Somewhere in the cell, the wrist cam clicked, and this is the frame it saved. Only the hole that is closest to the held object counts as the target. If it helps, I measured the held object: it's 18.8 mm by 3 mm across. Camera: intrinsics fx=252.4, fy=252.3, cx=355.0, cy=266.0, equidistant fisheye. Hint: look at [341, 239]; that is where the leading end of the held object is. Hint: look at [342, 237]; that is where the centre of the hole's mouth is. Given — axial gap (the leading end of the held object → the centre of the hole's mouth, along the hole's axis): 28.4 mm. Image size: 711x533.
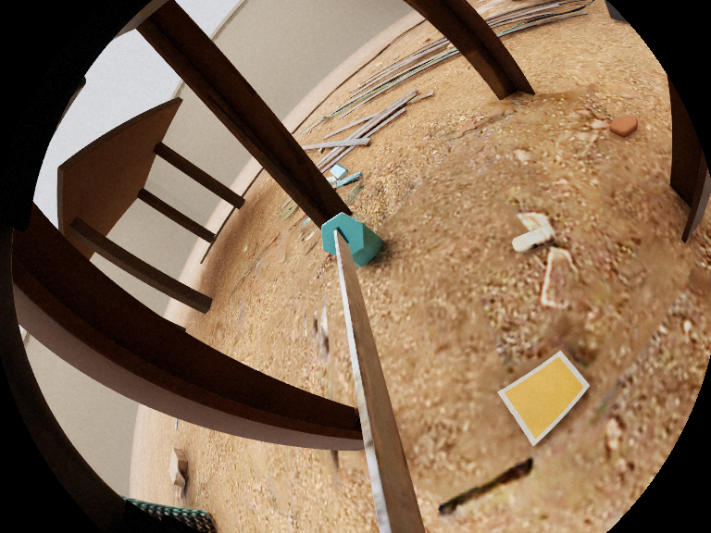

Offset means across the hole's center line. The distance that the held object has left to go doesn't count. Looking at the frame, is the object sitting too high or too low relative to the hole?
Too high

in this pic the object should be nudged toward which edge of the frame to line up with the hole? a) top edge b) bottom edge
b
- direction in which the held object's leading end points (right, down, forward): [-0.12, -0.44, 0.89]
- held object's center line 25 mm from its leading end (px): [344, 250]
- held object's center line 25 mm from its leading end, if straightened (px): [340, 244]

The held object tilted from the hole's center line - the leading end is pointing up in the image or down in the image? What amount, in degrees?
up, 10°

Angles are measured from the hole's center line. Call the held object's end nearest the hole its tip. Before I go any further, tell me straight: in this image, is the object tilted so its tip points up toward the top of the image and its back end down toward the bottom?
Yes
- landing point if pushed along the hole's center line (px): [342, 233]
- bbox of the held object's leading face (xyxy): [333, 229, 349, 248]
